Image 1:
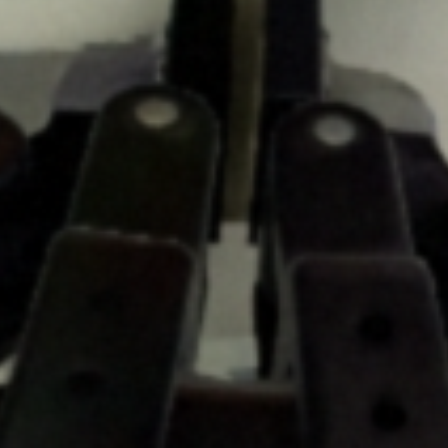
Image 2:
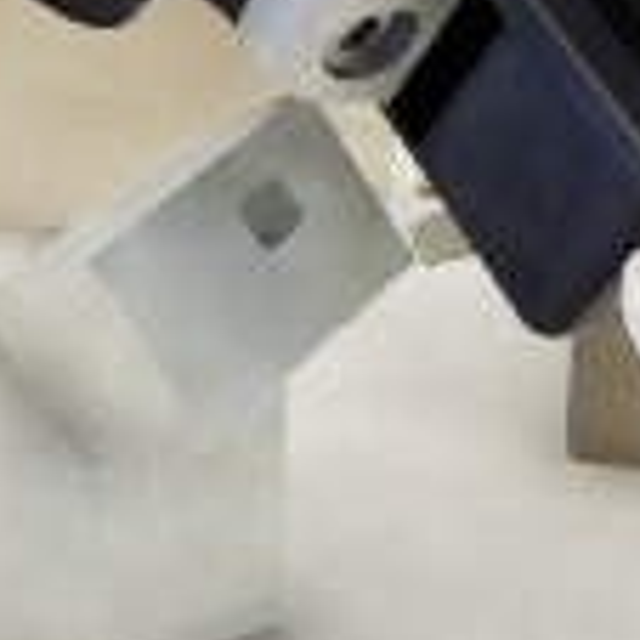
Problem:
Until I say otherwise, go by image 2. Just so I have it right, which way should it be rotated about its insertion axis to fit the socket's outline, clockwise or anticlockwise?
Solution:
Anticlockwise

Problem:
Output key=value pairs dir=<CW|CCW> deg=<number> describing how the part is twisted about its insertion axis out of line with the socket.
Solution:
dir=CW deg=12

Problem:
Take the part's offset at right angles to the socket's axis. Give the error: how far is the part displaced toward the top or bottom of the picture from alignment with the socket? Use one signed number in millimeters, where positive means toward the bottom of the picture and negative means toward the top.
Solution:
+7.3 mm

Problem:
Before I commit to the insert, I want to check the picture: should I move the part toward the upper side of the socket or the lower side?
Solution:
Move it toward the upper side in the picture.

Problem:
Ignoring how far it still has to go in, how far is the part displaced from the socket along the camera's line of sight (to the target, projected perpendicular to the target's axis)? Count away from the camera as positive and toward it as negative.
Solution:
+3.9 mm

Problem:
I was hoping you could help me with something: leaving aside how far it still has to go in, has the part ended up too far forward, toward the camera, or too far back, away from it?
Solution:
back

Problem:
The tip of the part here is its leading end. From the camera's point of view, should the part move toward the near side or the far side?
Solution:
Toward the near side.
